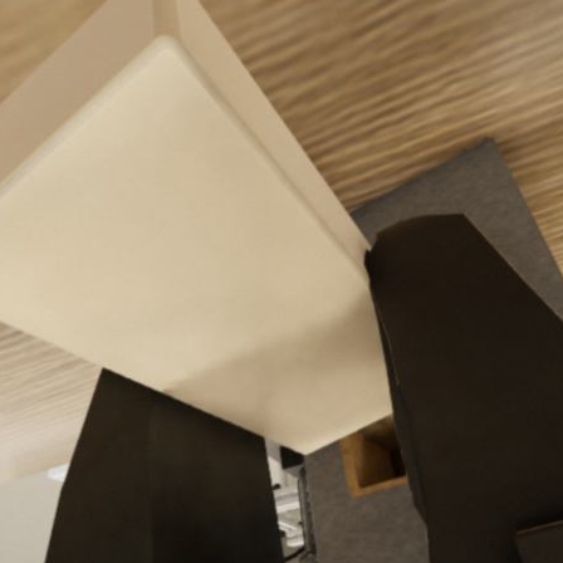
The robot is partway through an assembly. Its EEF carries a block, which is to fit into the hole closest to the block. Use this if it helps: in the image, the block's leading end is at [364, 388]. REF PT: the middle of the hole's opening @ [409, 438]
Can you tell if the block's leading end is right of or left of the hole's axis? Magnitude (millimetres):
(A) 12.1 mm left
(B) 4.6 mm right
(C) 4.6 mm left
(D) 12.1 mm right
B
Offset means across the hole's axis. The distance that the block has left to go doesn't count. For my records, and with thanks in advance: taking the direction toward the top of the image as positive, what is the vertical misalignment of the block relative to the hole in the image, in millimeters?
-1.1 mm
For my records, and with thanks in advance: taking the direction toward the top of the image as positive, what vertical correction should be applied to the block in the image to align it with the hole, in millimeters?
+1.1 mm
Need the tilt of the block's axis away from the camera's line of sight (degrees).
32°
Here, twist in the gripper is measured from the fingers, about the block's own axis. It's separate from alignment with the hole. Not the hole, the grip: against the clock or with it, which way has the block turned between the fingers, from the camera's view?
against
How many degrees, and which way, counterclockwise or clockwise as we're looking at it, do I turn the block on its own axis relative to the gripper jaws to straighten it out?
7 degrees clockwise
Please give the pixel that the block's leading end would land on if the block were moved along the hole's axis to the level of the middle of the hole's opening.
[428, 440]
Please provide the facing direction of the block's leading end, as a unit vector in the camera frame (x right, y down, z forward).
[0.48, 0.37, 0.80]
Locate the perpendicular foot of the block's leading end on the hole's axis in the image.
[340, 388]
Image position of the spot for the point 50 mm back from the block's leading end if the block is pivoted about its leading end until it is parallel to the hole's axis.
[136, 208]
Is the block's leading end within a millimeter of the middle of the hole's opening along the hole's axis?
no
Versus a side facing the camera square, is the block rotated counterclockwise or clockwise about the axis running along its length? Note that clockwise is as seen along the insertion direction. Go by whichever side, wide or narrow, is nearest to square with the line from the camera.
clockwise
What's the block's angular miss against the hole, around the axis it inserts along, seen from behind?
8 degrees counterclockwise
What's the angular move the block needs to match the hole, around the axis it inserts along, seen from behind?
8 degrees clockwise
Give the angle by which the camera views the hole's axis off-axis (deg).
25°
